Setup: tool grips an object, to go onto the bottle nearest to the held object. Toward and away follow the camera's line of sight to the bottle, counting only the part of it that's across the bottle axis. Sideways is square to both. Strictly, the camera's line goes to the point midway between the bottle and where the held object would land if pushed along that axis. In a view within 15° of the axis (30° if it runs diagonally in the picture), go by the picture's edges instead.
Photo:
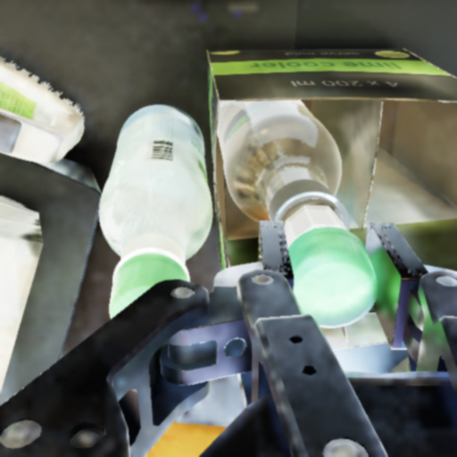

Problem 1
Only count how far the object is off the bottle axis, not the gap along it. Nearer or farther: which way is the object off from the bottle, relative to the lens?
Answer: Farther

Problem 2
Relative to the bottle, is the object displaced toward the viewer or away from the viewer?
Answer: Away from the viewer

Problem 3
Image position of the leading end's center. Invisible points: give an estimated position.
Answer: (325,262)

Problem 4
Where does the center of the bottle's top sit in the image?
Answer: (321,252)

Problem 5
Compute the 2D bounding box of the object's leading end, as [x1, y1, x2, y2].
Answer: [283, 226, 367, 296]

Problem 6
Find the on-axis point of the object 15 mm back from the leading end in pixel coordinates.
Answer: (332,291)

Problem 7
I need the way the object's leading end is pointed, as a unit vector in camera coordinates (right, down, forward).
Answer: [0.02, -0.49, 0.87]

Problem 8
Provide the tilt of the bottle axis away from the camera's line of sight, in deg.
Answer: 33°

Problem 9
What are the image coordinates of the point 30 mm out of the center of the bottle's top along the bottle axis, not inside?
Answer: (348,310)

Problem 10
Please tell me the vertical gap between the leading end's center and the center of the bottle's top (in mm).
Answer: 3 mm

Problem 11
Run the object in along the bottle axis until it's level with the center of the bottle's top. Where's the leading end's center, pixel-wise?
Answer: (323,258)

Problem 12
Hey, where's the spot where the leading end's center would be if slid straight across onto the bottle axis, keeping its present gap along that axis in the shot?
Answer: (323,256)
